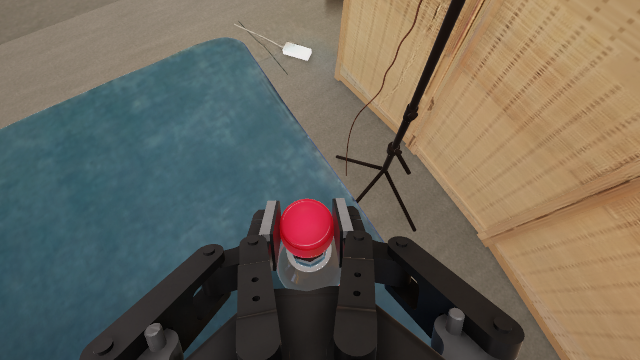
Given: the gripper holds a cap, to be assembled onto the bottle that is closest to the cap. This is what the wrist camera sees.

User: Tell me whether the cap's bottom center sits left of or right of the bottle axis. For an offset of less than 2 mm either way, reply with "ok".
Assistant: ok
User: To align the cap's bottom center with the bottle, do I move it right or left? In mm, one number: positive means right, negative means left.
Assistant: 0
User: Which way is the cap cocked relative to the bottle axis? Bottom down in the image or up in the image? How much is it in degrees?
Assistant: 2° down
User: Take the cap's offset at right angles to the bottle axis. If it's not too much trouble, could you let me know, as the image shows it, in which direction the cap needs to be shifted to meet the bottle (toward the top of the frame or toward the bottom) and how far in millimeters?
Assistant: Toward the bottom of the frame, 4 mm
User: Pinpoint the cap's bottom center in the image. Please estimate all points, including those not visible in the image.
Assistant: (307, 231)
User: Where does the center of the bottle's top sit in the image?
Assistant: (308, 243)
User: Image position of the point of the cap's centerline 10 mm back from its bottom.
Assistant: (306, 226)
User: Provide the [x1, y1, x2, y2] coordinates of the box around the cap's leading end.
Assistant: [280, 206, 333, 258]
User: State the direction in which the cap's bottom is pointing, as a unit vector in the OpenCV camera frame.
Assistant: [-0.02, 0.42, 0.91]
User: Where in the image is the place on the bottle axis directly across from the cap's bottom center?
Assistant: (307, 237)
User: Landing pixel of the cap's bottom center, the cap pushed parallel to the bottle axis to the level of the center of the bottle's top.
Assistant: (308, 238)
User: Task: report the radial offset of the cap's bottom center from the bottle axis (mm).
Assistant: 4
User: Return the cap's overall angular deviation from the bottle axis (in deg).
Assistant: 2
